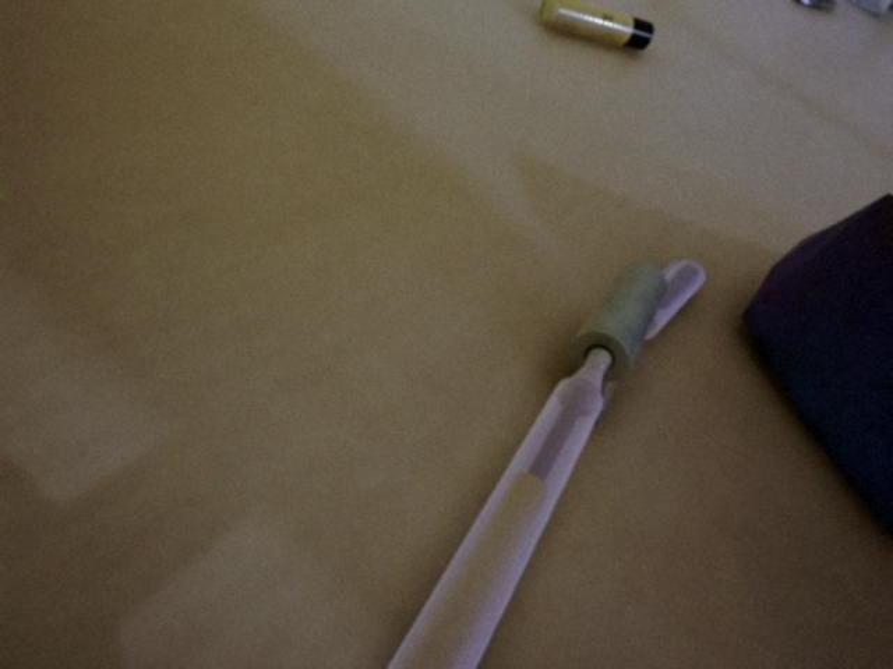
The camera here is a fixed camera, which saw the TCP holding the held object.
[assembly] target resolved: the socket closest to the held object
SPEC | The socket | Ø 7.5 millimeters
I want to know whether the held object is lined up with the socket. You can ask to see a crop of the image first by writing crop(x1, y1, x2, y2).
crop(490, 310, 650, 470)
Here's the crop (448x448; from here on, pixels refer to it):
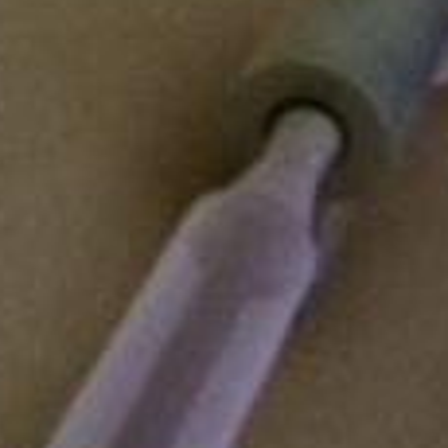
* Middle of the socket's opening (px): (306, 134)
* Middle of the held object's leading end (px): (309, 135)
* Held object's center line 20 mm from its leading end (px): (232, 276)
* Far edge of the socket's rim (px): (289, 163)
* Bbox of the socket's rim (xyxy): [263, 97, 350, 170]
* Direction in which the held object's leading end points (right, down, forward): [0.47, -0.50, 0.73]
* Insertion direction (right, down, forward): [0.49, -0.53, 0.69]
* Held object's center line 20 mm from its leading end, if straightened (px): (224, 284)
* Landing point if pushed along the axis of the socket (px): (317, 121)

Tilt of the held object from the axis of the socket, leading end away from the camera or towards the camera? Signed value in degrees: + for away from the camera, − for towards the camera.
3.2

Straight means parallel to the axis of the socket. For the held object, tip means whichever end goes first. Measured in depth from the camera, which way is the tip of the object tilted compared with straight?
Away from the camera

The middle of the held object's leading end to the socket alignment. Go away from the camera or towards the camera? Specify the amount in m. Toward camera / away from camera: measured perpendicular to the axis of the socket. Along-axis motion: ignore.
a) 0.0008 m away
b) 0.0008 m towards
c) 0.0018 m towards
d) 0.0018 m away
d

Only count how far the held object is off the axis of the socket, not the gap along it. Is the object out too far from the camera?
No
